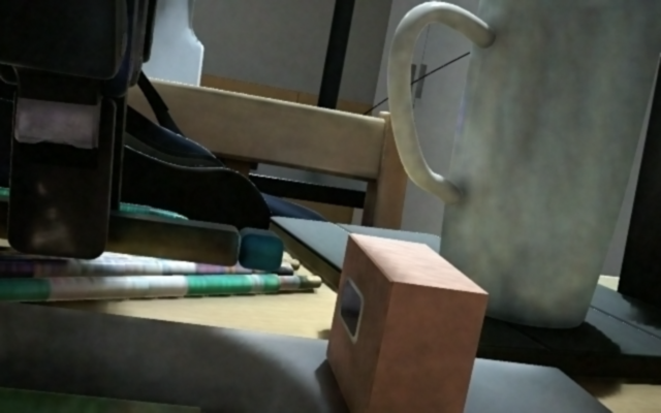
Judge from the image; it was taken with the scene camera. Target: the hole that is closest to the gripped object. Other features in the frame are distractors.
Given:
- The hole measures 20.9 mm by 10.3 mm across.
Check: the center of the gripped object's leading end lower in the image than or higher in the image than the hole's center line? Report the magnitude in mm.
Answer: 11.9 mm higher
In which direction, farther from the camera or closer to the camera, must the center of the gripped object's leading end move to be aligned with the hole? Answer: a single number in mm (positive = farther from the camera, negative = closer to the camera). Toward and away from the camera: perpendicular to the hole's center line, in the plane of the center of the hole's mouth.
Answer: -1.5
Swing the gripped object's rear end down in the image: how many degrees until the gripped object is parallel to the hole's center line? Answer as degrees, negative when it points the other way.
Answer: -0.7
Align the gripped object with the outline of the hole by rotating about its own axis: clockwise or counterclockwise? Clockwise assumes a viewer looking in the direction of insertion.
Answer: Clockwise
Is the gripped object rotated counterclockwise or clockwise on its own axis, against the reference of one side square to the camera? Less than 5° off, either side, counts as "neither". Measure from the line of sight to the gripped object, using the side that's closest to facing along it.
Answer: Clockwise
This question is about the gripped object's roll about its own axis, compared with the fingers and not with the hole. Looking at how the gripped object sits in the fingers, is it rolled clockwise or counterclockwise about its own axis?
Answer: Counterclockwise
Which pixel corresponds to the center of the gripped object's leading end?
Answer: (279, 251)
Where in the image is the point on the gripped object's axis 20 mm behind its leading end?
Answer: (203, 241)
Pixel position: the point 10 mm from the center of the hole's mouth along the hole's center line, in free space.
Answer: (313, 302)
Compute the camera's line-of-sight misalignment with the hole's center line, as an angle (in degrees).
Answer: 76.5
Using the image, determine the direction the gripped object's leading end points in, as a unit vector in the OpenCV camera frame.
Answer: [0.97, 0.14, 0.18]
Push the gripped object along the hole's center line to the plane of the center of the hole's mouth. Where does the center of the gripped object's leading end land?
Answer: (354, 262)
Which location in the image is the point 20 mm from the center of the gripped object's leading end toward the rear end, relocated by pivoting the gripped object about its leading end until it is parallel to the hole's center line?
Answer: (203, 240)
